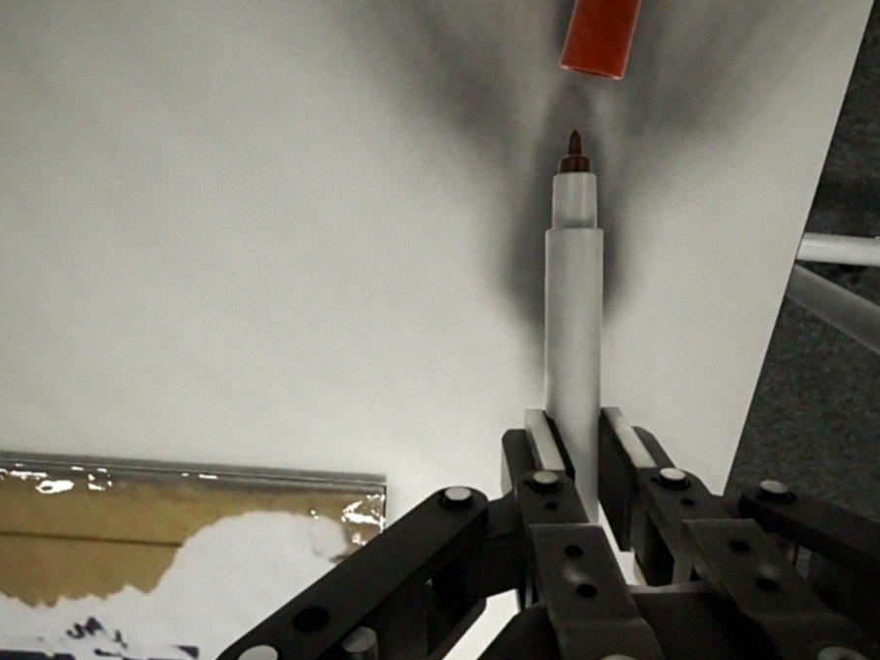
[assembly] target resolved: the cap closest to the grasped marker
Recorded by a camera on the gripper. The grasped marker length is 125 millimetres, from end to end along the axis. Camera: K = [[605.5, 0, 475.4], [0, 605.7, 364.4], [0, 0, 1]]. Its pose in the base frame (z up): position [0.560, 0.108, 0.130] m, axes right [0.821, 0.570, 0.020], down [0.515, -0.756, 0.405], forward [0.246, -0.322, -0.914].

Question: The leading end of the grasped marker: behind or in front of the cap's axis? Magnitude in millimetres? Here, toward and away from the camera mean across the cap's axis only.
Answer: Can't tell exactly from this view: somewhere between 5 mm in front and 10 mm behind. A closer look or another angle would help.
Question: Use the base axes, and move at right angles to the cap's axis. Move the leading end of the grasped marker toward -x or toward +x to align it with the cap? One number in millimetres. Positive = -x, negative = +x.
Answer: -1
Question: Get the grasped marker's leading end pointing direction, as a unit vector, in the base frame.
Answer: [-0.55, 0.78, -0.30]
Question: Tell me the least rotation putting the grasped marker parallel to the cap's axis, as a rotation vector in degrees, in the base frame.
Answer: [16, 7, -11]
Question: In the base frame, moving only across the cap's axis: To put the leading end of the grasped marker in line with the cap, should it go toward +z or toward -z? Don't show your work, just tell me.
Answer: -z
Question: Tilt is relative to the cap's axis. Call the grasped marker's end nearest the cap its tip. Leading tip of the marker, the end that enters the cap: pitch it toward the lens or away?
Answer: Toward the lens
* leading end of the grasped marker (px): (575,128)
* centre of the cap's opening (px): (590,72)
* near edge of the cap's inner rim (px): (591,71)
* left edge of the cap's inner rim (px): (567,67)
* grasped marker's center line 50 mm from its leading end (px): (573,320)
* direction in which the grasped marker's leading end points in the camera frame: [-0.01, -0.99, -0.11]
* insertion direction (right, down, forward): [0.19, -0.90, -0.40]
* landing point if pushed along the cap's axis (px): (588,71)
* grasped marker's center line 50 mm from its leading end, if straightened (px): (531,308)
